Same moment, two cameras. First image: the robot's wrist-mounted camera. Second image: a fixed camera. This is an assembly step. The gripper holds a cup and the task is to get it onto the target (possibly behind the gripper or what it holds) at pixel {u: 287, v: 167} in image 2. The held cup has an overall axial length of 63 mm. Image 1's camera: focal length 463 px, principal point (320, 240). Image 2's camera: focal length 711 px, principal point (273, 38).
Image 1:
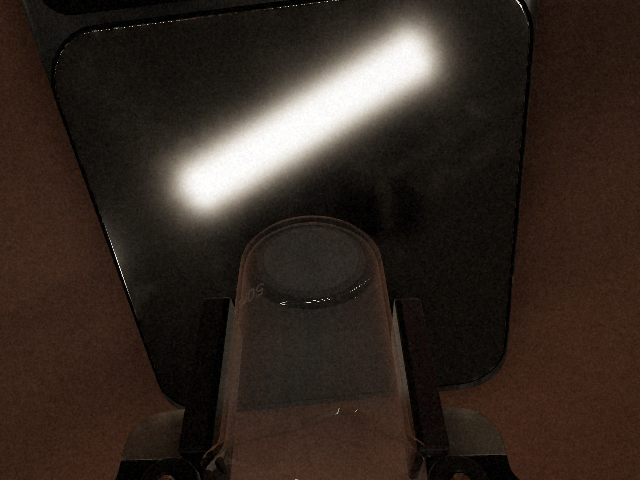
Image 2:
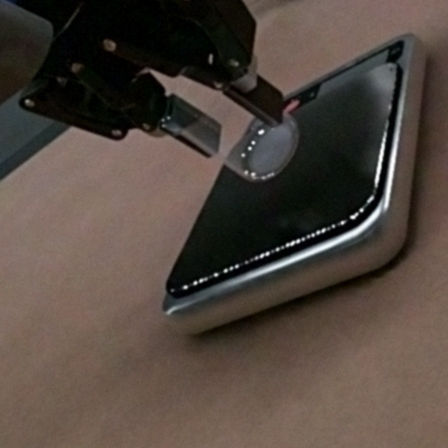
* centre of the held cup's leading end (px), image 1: (311, 260)
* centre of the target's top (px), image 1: (313, 241)
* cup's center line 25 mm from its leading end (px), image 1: (313, 328)
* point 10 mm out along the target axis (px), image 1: (314, 255)
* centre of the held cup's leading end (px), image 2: (272, 150)
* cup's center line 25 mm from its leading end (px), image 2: (242, 127)
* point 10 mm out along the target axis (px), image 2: (277, 155)
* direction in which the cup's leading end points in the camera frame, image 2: [0.66, 0.57, 0.49]
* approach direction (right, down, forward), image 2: [0.59, 0.77, 0.25]
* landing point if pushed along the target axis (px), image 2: (286, 167)
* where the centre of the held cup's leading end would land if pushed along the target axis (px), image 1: (310, 240)

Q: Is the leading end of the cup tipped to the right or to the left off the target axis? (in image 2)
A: right

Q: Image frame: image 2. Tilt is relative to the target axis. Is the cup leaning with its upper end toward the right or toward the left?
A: Its upper end is leaning toward the left.

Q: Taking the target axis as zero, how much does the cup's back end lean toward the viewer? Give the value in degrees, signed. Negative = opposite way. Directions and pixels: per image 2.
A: 15

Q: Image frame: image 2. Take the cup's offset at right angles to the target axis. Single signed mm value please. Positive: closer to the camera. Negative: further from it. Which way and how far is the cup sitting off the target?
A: -0.9

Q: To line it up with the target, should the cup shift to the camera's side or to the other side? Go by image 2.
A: the camera's side
